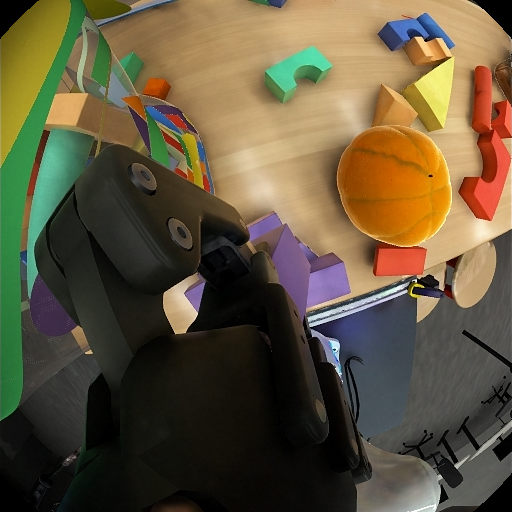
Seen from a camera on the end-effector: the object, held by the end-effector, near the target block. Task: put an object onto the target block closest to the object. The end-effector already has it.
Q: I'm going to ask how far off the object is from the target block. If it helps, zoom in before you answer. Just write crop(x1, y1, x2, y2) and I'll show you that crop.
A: crop(180, 140, 340, 300)
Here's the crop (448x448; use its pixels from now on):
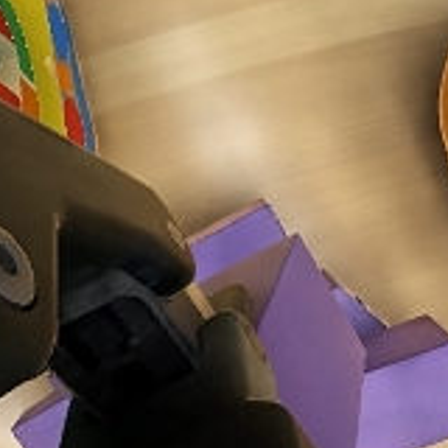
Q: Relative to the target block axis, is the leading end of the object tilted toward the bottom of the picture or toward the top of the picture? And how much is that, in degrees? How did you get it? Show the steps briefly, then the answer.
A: Leading end at (211,349)
10 mm back along its center line: (201,367)
If it were straight, that would be at (210,360)
The difference has a component of 7.2 px toward the bottom of the picture
At about 3.7 px/mm, that's 7.2 / 3.7 = 1.9 mm
Its rear end leans asin(1.9 / 10) = 11° that way, so its leading end points toward the top of the picture
Final answer: 11 deg up
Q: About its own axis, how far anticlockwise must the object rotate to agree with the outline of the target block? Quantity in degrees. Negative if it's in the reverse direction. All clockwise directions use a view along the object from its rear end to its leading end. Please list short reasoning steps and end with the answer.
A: Across its leading end, its midline runs from (175,294) to (245,401)
Matched to the target block, that would run from (177,293) to (243,401)
So it's rolled about 2° anticlockwise
Final answer: -2
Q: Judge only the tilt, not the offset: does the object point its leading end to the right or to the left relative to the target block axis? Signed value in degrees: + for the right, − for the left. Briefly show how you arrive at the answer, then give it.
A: Leading end at (211,349)
10 mm back along its center line: (201,367)
If it were straight, that would be at (210,360)
The difference has a component of 9.4 px to the left
At about 3.9 px/mm, that's 9.4 / 3.9 = 2.4 mm
Its rear end leans asin(2.4 / 10) = 14° that way, so its leading end points to the right
Final answer: 14
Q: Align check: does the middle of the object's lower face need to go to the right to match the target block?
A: no
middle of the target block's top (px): (207,290)
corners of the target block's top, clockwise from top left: (100,296), (268,201), (314,285), (149,375)
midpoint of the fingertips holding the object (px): (250,390)
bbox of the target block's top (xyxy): [100, 201, 314, 375]
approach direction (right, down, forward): [0.01, -0.26, 0.97]
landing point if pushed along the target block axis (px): (213,287)
